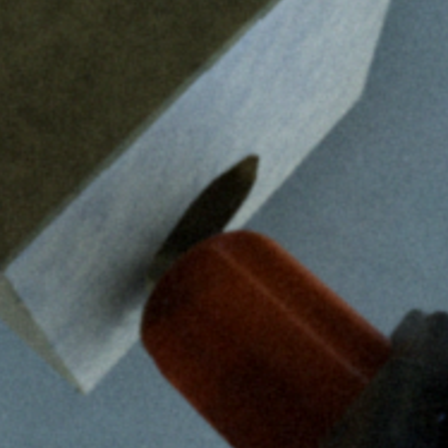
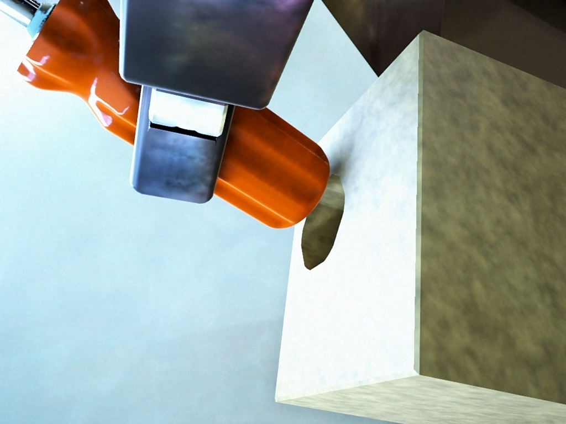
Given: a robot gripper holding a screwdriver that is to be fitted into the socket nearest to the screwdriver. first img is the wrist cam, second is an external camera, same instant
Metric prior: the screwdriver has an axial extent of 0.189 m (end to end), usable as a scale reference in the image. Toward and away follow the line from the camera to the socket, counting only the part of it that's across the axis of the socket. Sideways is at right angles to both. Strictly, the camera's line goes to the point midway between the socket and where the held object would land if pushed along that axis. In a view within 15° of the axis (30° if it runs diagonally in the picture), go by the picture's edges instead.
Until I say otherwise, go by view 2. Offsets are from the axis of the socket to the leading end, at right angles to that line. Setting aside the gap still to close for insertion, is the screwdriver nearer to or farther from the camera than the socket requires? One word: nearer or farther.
farther
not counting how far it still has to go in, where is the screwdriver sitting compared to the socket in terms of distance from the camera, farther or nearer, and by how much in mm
farther, 5.7 mm
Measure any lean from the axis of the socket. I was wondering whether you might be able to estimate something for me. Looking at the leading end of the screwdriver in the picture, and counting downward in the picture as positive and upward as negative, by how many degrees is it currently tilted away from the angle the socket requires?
+14.6°
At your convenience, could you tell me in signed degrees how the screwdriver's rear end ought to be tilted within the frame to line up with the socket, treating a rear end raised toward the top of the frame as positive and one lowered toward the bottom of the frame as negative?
-14.6°
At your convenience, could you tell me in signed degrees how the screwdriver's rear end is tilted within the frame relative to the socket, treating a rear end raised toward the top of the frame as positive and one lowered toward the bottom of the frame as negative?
+14.6°
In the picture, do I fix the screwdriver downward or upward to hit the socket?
Fix it downward in the picture.
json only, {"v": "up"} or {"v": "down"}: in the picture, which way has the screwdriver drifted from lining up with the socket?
{"v": "up"}
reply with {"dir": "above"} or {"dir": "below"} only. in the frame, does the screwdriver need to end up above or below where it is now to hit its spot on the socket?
{"dir": "below"}
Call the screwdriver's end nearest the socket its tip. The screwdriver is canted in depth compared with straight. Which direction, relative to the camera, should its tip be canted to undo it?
Toward the camera
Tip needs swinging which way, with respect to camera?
Toward the camera.
